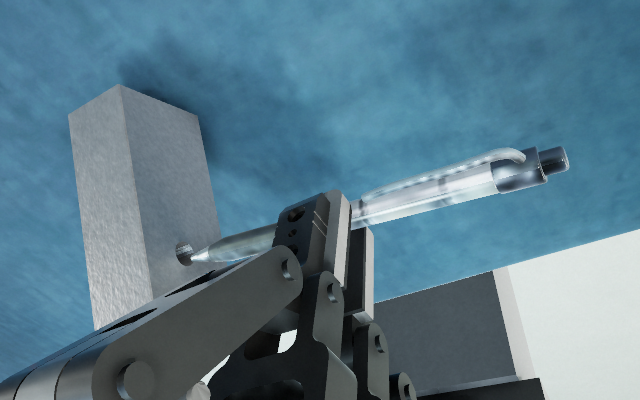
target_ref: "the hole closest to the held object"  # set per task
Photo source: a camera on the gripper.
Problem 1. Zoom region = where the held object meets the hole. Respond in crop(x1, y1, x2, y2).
crop(170, 200, 270, 300)
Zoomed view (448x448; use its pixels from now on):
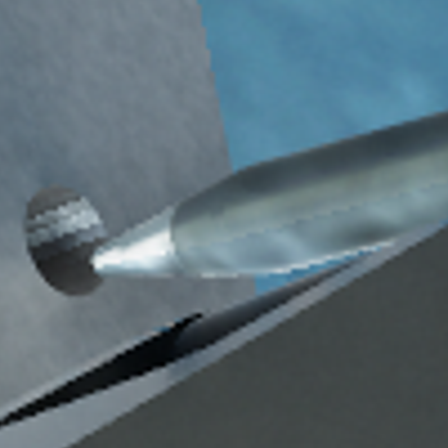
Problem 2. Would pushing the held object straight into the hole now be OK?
No. Swing the held object's tail end 3.8 degrees toward the top of the picture and 7.7 degrees to the far side, pivoting on its leading end. Shift the held object 3.0 mm toward the top of the picture and 2.1 mm to the near side. Then slide it straight in.
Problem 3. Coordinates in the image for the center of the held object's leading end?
[104, 262]
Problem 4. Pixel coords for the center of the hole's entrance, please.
[67, 240]
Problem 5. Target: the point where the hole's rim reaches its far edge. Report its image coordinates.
[103, 227]
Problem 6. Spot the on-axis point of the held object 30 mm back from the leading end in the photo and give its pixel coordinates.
[345, 196]
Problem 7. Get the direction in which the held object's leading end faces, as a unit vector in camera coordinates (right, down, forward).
[-0.82, 0.25, 0.52]
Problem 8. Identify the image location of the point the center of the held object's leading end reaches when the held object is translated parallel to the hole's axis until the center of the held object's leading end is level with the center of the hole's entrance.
[93, 266]
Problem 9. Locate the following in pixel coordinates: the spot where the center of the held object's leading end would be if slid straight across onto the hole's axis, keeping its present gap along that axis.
[78, 236]
